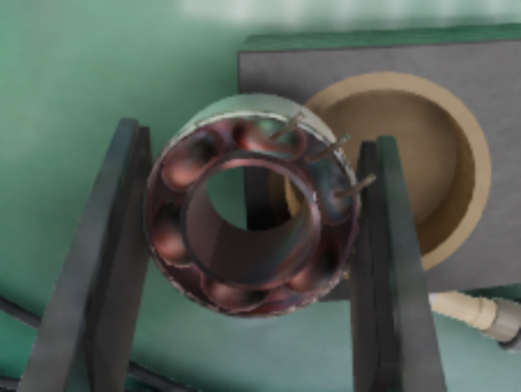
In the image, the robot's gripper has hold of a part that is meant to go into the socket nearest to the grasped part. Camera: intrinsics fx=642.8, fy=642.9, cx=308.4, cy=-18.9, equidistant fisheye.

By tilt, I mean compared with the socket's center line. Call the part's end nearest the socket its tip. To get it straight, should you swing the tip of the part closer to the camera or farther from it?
closer

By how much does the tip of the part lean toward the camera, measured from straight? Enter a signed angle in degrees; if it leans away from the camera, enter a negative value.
-5.2°

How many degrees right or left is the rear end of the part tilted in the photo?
2.0° right.

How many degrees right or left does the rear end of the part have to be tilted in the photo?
2.0° left.

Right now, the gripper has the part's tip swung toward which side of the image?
Left

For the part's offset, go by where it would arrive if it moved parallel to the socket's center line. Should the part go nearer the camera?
No

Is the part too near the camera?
Yes

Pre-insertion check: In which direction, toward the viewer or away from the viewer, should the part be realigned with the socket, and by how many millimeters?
Away from the viewer, 5 mm

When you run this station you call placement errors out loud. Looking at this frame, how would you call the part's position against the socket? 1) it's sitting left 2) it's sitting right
1

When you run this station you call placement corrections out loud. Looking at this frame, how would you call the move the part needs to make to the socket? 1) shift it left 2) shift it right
2

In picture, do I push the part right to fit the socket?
Yes
